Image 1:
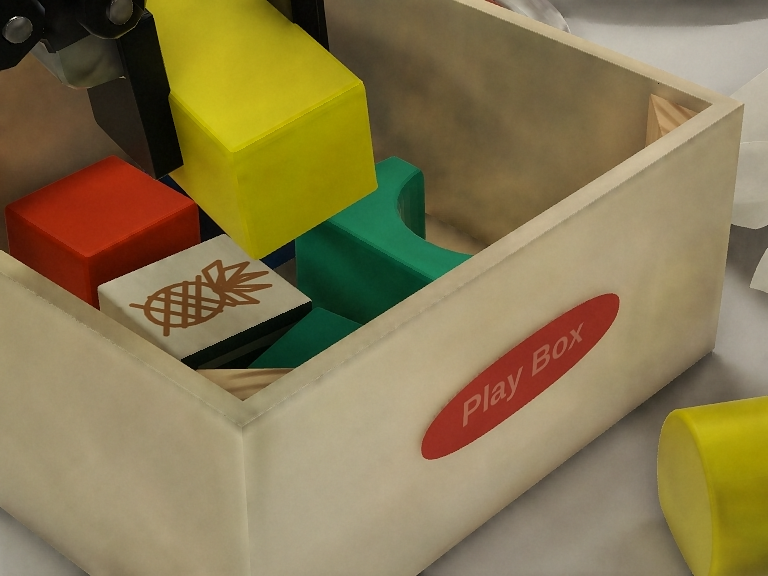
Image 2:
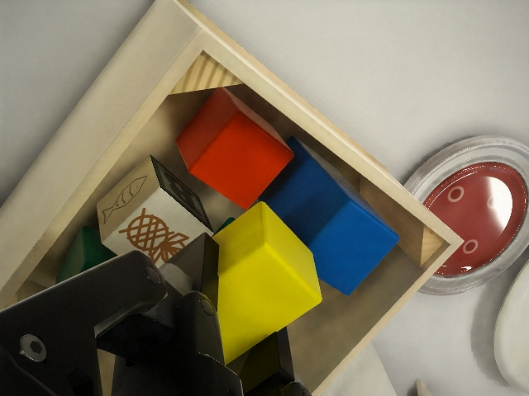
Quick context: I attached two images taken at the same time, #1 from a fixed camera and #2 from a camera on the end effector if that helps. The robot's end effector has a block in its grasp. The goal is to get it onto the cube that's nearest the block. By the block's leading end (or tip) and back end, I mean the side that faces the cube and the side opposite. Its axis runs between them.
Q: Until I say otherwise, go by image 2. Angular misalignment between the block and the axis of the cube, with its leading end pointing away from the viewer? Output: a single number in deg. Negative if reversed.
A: 6
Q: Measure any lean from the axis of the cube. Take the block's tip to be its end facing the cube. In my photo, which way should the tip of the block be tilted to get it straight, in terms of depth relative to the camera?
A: Toward the camera
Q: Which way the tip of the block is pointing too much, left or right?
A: It points too much to the right.
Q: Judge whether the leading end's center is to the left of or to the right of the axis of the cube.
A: right
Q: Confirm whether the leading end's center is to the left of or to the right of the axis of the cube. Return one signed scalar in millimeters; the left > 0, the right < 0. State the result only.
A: -16.1
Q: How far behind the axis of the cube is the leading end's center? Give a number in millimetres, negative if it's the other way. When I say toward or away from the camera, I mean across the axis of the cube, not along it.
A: 8.3
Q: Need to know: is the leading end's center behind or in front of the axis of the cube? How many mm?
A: behind, 8.3 mm
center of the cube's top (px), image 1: [203, 291]
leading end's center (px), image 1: [227, 138]
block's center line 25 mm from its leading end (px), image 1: [211, 41]
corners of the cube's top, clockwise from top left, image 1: [93, 284], [226, 229], [315, 299], [178, 360]
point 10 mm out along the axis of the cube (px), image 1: [200, 249]
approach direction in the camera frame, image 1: [0.01, 0.81, 0.58]
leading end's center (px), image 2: [221, 276]
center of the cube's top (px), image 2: [159, 238]
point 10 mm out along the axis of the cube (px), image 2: [164, 253]
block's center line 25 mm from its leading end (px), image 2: [221, 320]
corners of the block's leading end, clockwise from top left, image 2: [130, 297], [261, 198], [314, 254], [186, 345]
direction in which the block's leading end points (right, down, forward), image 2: [-0.06, -0.45, 0.89]
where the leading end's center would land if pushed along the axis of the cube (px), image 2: [206, 240]
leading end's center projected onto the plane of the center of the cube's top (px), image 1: [235, 241]
